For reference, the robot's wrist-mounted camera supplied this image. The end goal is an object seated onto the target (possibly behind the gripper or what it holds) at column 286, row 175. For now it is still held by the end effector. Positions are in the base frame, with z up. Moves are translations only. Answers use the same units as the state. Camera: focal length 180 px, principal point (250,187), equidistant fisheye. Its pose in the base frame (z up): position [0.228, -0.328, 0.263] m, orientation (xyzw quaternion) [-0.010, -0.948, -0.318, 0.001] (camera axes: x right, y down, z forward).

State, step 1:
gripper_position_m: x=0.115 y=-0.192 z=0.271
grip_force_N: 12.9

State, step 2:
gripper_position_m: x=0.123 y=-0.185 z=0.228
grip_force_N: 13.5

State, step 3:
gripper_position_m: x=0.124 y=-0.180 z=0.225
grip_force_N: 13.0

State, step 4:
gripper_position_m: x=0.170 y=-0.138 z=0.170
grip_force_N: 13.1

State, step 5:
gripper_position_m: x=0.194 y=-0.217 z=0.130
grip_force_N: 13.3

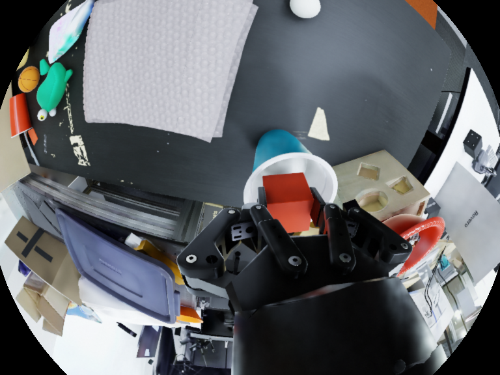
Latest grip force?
13.3 N
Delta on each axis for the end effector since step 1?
x=0.079 y=-0.025 z=-0.141
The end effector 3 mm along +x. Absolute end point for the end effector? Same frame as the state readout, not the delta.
x=0.197 y=-0.217 z=0.130
